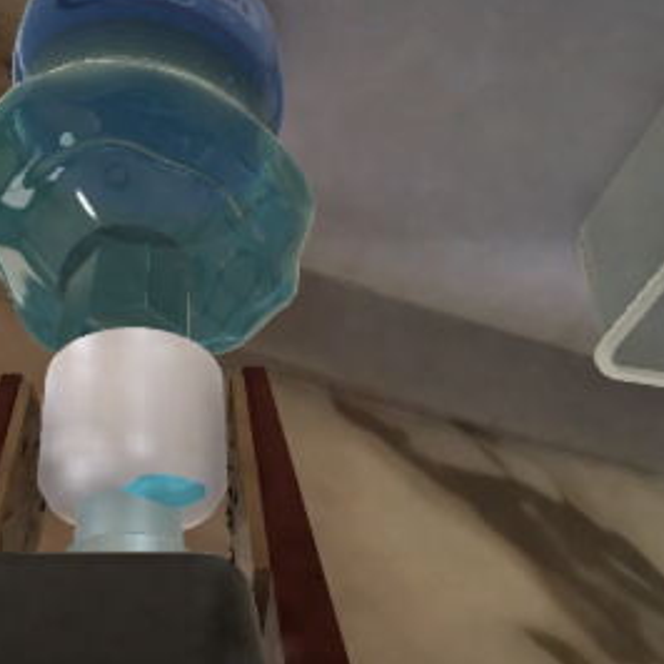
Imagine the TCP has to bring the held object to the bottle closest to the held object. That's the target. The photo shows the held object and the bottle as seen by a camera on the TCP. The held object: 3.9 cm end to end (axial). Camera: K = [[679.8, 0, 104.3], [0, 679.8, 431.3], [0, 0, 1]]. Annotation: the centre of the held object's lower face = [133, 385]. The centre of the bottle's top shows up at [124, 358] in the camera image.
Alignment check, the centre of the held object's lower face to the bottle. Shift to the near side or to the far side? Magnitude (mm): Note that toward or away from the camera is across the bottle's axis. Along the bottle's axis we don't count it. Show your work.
Leading end at [133, 385], bottle at [124, 358]
Gap along the axis ≈ 7.5 mm
Pushed straight on, it lands at [135, 358]
Its miss has a component of 0.7 px to the near side
Scale that way ≈ 4.25 px/mm
Offset = 0.7 / 4.25 = 0.2 mm
Final answer: far side, 0.2 mm
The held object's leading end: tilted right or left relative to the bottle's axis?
left
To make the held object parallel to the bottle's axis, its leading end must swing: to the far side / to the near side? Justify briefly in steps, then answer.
If it were straight, the held object would be seen about 41° from end-on
It's seen about 54° from end-on
Its tail end leans 54 - 41 = 13° to the far side, so its leading end points to the near side
Final answer: far side
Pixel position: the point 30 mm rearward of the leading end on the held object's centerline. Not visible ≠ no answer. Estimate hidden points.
[130, 544]
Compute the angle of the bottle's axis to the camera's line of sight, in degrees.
39 deg
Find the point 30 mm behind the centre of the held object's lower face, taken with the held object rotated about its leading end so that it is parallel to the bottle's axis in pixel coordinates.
[123, 520]
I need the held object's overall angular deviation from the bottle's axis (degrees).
13 deg
